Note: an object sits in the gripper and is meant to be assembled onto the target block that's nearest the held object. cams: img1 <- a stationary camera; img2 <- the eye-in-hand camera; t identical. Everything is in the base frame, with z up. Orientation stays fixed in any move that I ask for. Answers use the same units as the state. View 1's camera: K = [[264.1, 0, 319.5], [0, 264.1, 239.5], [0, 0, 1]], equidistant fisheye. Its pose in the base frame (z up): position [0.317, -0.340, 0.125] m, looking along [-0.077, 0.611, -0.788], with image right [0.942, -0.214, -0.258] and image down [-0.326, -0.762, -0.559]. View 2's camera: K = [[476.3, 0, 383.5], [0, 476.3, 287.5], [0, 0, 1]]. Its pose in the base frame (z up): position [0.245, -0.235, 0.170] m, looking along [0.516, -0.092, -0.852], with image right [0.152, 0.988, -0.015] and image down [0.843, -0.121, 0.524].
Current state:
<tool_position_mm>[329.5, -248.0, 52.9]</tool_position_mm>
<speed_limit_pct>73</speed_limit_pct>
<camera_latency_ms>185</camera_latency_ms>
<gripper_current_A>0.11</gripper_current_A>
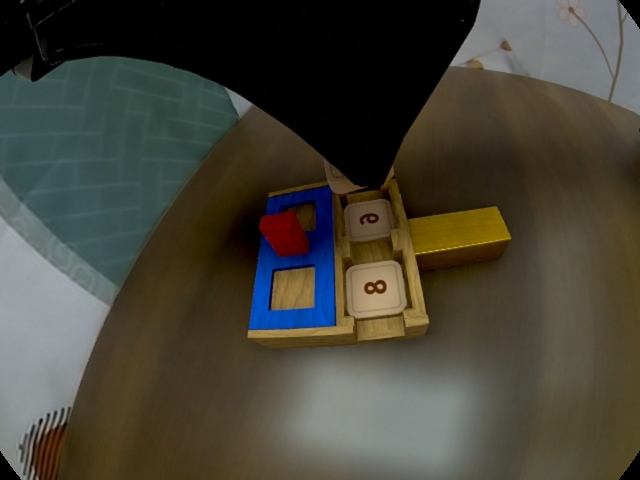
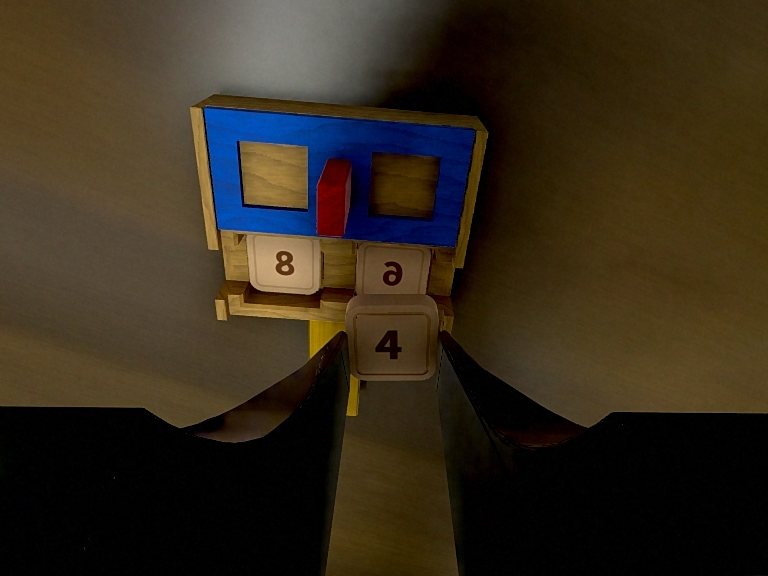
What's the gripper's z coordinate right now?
52.9

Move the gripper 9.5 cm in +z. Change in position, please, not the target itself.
[0.0, 0.0, 95.0]

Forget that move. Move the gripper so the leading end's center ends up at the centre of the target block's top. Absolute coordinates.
[329.6, -248.0, 15.4]
